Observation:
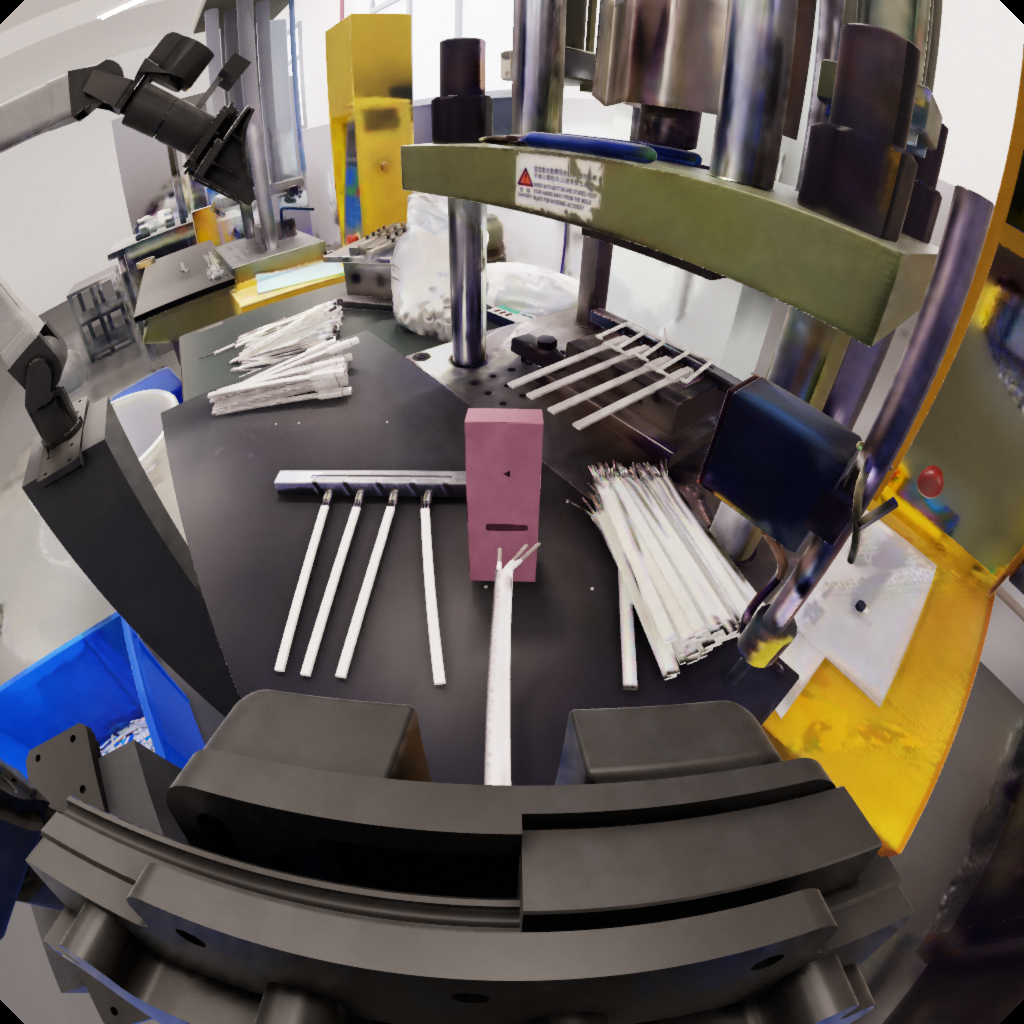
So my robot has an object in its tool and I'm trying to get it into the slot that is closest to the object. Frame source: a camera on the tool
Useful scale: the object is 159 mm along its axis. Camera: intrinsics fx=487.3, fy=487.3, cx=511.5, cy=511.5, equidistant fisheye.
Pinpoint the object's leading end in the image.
[519, 546]
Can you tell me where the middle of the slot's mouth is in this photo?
[506, 527]
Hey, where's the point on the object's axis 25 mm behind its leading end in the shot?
[519, 575]
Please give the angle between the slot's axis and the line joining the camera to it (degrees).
33
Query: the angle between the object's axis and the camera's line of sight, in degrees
35
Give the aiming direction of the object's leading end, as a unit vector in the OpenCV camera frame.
[0.00, -0.52, 0.85]
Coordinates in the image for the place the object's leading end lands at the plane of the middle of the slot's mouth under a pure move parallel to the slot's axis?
[519, 516]
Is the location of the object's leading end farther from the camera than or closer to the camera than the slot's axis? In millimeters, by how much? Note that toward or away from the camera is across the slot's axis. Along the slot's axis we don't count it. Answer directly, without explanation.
8.3 mm closer
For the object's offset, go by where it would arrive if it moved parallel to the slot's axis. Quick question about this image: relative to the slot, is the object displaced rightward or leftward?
It's displaced rightward.
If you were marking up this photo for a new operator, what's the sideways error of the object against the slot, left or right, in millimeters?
Right, 7.2 mm
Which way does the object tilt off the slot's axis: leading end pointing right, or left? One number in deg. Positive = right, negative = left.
-1
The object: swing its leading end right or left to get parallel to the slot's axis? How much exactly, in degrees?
1 deg right
